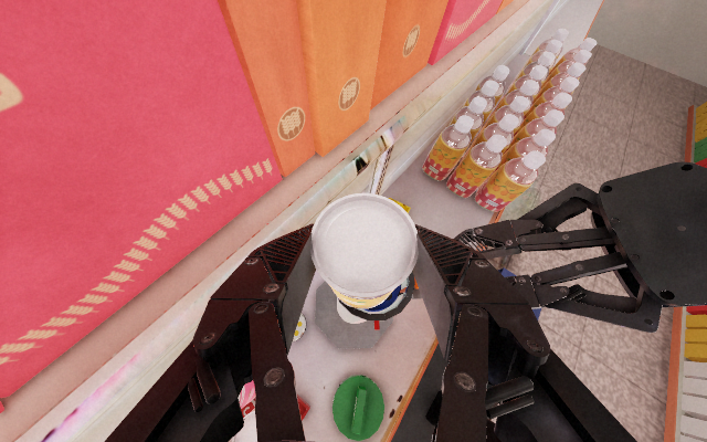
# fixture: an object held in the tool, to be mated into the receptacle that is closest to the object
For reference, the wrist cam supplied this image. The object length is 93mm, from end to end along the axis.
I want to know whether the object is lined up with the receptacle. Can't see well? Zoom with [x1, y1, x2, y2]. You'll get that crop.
[280, 220, 440, 380]
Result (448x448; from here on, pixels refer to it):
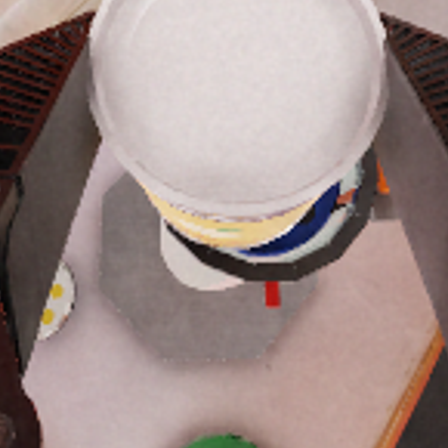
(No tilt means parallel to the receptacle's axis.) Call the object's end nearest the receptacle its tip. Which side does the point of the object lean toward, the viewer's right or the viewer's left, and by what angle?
The viewer's right, 5°
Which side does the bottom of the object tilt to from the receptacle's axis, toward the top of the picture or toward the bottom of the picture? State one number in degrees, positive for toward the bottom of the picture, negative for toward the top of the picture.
-1
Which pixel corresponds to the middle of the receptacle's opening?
(264, 156)
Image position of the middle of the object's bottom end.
(231, 151)
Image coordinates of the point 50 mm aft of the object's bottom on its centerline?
(233, 111)
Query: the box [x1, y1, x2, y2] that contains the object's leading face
[139, 63, 324, 249]
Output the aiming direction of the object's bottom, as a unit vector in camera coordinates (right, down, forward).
[0.02, 0.41, 0.91]
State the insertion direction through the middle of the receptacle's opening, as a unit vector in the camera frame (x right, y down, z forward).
[-0.06, 0.42, 0.90]
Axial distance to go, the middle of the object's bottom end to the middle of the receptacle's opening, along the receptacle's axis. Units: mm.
Unclear from nearly end-on: roughly 0 to 17 mm. A look from the side would settle it.
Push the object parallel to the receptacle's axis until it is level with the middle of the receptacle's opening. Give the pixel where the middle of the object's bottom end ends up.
(230, 153)
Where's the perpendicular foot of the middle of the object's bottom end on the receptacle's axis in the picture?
(266, 154)
